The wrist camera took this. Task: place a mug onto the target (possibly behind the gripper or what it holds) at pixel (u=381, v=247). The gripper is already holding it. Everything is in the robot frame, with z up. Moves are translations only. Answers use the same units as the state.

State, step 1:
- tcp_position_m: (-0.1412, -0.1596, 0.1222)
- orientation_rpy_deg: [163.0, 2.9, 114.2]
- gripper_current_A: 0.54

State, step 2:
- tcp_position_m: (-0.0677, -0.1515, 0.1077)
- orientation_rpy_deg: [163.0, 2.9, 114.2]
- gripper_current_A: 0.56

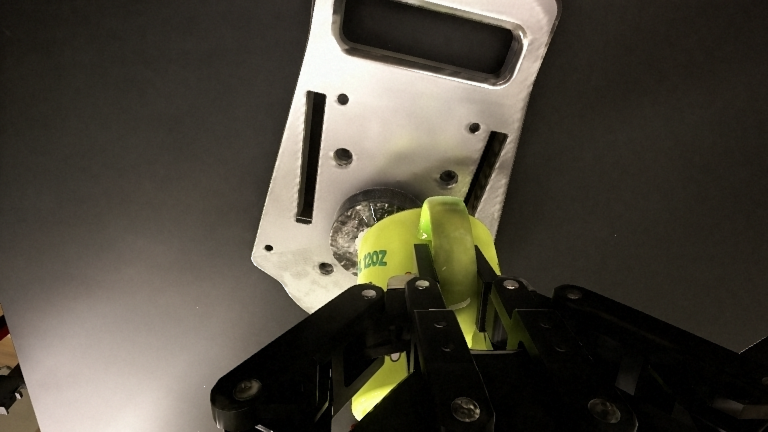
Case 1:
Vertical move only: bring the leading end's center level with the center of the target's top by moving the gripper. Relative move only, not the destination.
(0.0000, 0.0000, -0.0113)
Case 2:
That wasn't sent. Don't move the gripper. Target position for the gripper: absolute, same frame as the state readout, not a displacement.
(-0.0677, -0.1515, 0.1077)
